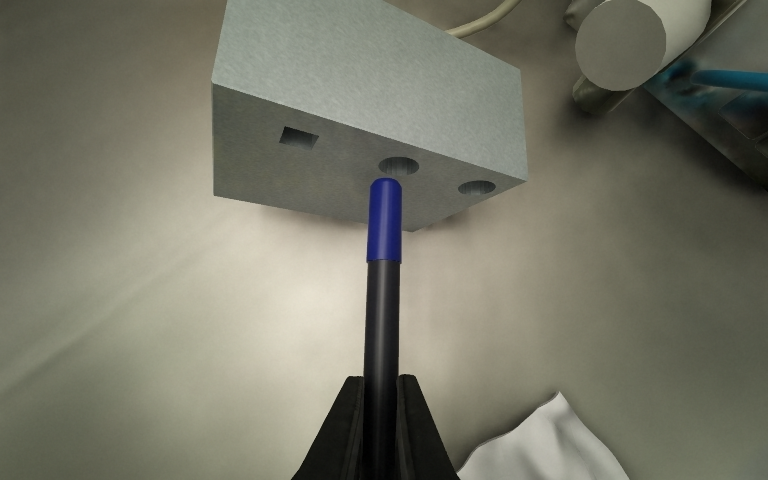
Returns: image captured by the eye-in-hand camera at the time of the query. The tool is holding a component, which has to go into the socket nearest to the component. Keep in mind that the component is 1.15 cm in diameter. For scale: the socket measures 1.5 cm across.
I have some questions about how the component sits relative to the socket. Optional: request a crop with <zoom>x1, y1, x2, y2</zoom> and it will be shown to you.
<zoom>270, 120, 490, 340</zoom>
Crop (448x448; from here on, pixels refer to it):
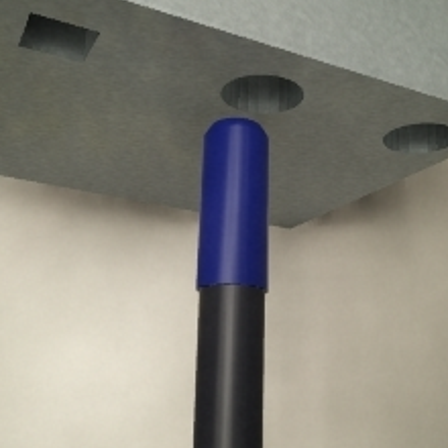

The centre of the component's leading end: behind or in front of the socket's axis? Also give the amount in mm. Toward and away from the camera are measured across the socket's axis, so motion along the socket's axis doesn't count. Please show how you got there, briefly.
Leading end at x=236, y=129, socket at x=262, y=95
Gap along the axis ≈ 9.2 mm
Pushed straight in, it lands at x=238, y=80
Its miss has a component of 14.4 px toward the viewer
Scale that way ≈ 2.7 px/mm
Offset = 14.4 / 2.7 = 5.3 mm
Answer: In front, 5.3 mm

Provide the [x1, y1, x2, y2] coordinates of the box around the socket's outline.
[220, 74, 304, 113]

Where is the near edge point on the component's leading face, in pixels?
x=236, y=115

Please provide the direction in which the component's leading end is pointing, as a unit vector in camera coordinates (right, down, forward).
[0.03, -0.97, 0.26]

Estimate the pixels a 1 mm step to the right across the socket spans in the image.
5.5

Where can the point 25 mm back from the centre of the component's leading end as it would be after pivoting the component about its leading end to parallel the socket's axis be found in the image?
x=230, y=272
